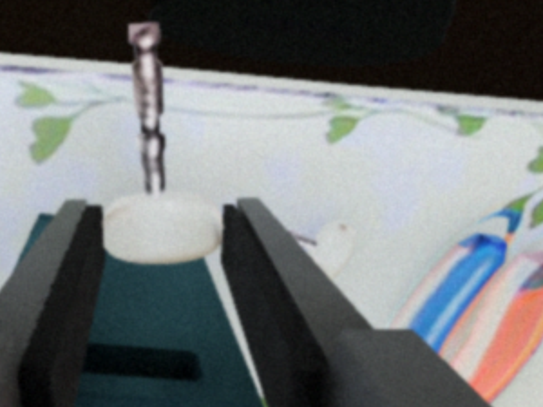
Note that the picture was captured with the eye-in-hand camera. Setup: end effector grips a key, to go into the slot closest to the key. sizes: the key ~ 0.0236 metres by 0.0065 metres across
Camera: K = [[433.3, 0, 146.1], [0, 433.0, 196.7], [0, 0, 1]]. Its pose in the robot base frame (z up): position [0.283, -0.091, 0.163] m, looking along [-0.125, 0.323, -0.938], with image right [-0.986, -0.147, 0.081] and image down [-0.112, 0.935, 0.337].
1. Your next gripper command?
Swing the key's tail end 12 degrees right and 3 degrees away from the camera, pivoting on its leading end. Twist it 5 degrees counterclockwise, as seen from its tail end. Shift the key 1.9 mm left and 8.3 mm toward the camera. Then push it straight in.

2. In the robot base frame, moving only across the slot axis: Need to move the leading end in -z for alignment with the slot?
no

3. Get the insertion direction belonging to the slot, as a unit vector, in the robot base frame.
[0.00, 1.00, 0.00]

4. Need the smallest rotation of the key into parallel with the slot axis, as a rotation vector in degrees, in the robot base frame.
[0, 0, -13]

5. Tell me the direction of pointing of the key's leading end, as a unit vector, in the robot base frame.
[-0.22, 0.98, 0.00]

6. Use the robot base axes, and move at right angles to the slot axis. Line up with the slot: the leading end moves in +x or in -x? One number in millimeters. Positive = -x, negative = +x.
-3.5

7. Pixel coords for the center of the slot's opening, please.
[136, 361]

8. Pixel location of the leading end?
[164, 258]

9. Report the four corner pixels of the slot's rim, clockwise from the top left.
[73, 341], [196, 351], [204, 381], [68, 371]

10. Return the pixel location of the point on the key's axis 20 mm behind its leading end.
[158, 162]

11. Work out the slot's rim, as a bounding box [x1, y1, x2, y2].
[68, 341, 204, 381]

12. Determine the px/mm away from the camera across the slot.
3.5

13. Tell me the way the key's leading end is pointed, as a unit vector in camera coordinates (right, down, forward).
[0.07, 0.94, 0.34]

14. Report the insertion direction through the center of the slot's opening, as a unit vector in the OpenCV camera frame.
[-0.15, 0.93, 0.32]

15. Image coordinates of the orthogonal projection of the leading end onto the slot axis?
[151, 277]

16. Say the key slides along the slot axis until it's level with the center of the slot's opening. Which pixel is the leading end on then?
[150, 336]
